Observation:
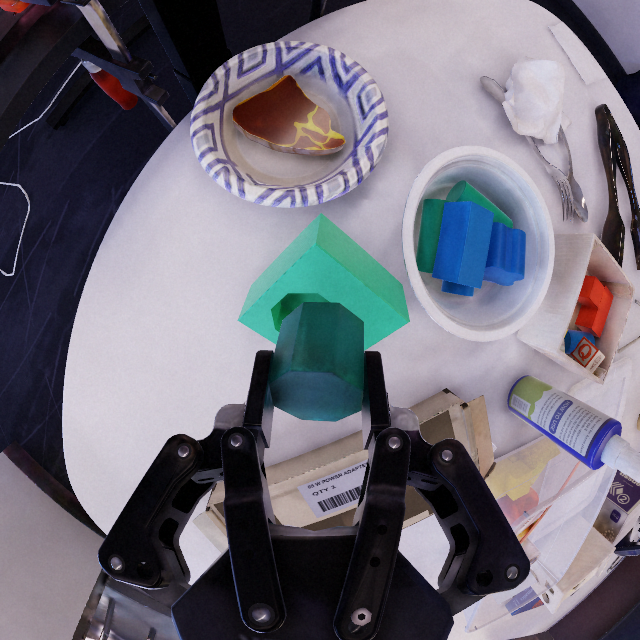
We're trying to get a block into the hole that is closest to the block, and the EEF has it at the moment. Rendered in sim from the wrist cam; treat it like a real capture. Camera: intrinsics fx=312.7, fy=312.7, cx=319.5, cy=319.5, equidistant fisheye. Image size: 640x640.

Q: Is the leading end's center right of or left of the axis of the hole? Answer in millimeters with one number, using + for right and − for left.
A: 10.2
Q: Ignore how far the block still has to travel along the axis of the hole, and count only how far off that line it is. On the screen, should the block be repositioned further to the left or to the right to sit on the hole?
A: It should be repositioned further to the left.
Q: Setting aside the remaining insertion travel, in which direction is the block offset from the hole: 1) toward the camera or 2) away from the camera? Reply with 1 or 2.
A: 1
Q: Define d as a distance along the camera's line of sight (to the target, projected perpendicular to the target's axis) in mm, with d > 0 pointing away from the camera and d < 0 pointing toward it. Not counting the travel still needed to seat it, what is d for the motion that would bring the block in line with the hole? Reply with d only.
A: 19.6
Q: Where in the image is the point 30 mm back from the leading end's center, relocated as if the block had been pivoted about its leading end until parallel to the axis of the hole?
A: x=319, y=381
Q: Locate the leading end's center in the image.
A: x=323, y=331
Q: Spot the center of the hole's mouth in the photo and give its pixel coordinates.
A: x=306, y=319
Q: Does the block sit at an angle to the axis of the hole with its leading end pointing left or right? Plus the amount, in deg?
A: right, 1°
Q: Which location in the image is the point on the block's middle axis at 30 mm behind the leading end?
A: x=317, y=382
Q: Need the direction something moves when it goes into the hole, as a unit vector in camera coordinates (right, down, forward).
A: [0.07, -0.68, 0.73]
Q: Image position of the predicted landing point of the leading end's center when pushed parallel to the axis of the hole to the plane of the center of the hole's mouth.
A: x=326, y=296
